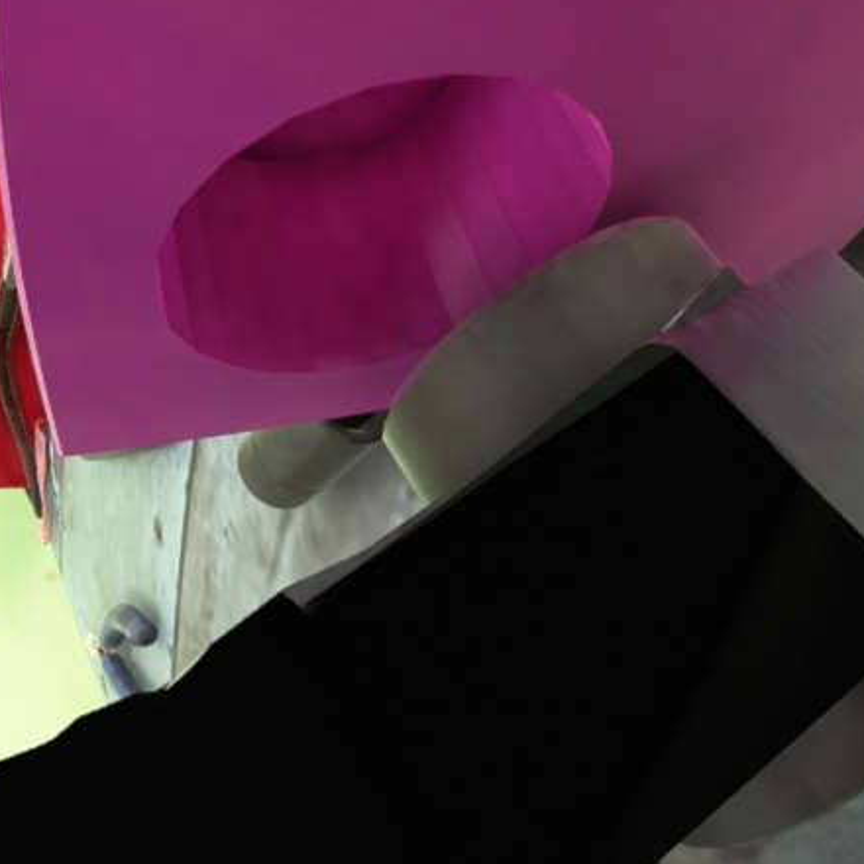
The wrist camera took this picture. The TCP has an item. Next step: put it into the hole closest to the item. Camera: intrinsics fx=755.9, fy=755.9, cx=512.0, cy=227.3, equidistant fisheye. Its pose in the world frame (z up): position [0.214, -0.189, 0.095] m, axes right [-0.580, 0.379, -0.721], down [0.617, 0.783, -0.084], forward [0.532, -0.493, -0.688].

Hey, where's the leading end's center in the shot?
(535, 332)
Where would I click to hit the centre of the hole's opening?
(395, 255)
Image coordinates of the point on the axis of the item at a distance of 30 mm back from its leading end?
(768, 644)
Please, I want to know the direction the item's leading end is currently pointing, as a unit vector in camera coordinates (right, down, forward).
[-0.56, -0.74, 0.37]
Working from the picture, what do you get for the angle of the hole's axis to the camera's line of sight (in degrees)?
59°
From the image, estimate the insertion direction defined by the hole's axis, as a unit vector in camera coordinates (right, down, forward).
[-0.38, -0.78, 0.49]
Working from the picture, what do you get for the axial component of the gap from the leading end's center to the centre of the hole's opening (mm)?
4.0 mm
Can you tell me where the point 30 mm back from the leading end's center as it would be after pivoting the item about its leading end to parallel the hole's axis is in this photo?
(706, 693)
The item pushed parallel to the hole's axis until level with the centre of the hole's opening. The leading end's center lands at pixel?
(516, 290)
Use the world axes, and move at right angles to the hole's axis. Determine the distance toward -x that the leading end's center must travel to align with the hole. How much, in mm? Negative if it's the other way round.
+3.2
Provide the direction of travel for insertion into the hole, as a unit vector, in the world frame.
[0.00, -1.00, 0.00]
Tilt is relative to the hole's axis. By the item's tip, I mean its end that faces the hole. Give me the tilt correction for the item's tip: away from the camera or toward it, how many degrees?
Away from the camera, 6°
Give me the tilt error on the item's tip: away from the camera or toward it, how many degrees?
Toward the camera, 6°
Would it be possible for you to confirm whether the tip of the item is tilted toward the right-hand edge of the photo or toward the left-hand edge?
It is tilted toward the left-hand edge.
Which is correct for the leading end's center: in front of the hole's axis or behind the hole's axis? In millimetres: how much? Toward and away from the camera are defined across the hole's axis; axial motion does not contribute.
behind, 12.1 mm
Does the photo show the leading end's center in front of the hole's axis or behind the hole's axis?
behind
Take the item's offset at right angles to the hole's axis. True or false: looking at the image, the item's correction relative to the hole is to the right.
False
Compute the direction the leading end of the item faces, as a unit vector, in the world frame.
[0.07, -0.98, 0.21]
